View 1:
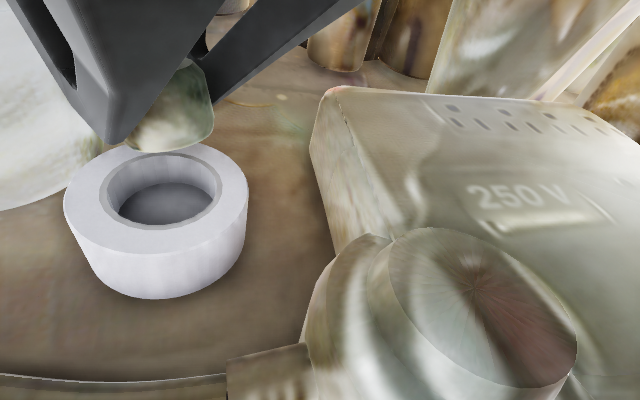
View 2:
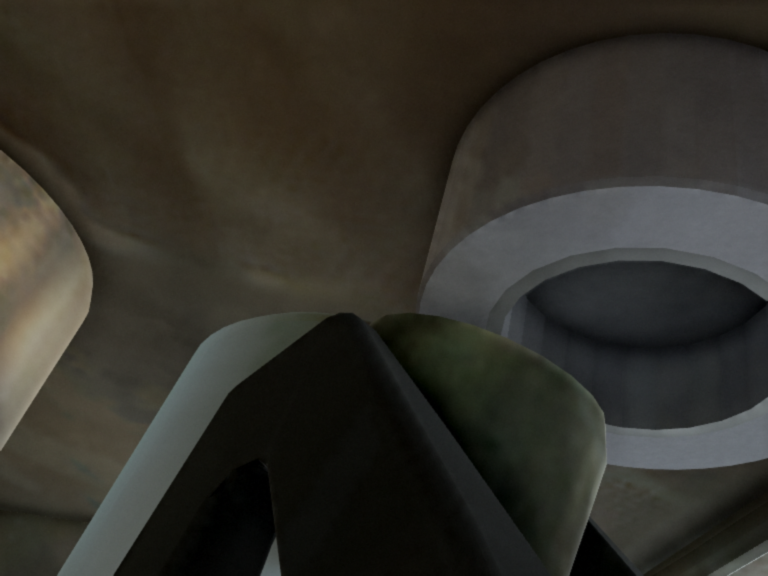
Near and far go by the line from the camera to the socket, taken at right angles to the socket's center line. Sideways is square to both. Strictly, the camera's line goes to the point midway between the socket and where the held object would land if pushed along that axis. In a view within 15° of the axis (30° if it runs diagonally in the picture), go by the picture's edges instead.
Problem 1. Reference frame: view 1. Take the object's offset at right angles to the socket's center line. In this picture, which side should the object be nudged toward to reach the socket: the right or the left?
It should be nudged toward the left.
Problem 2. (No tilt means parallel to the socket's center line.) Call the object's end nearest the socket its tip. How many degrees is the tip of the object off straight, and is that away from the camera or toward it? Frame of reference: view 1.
14°, toward the camera
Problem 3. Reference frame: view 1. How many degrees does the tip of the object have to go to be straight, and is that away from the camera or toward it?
14°, away from the camera
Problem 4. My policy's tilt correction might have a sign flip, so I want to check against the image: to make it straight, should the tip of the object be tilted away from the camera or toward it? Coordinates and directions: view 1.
The tip should be tilted away from the camera.
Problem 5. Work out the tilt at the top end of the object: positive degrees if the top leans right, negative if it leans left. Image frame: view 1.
-9°
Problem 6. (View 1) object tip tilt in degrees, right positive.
9
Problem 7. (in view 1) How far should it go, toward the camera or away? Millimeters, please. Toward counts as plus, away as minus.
+13 mm
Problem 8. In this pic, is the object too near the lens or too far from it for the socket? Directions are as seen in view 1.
Too far
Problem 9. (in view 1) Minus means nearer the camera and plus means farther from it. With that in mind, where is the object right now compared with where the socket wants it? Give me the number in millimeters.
+13 mm
